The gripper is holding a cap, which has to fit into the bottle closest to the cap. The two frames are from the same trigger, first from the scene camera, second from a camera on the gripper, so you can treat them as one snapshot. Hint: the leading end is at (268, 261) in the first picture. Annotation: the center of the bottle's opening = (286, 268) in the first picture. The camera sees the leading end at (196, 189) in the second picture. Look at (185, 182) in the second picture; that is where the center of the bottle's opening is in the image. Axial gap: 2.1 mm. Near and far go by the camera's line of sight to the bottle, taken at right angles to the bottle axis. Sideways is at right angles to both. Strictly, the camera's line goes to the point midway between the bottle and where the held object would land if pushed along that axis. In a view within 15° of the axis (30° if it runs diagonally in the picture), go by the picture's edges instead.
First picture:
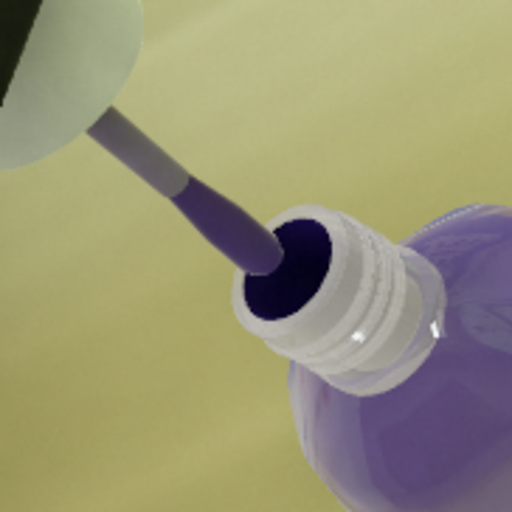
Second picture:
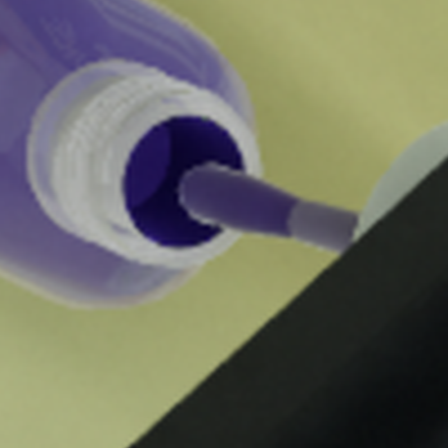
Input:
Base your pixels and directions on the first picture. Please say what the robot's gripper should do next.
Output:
Swing the cap's back end 8 degrees toward the bottom of the picture, pivoting on its leading end. Then push it straight in.
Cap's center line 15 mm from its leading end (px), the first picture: (154, 165)
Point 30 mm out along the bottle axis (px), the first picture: (11, 112)
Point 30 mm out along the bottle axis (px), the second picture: (417, 278)
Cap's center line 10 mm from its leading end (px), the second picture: (282, 214)
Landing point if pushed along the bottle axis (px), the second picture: (182, 183)
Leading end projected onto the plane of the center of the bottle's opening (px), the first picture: (285, 270)
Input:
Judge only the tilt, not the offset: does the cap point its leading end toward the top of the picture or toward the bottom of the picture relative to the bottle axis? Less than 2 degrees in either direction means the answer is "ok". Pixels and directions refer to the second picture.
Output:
Down
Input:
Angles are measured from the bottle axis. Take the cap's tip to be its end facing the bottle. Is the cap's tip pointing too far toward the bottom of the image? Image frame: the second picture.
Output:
Yes
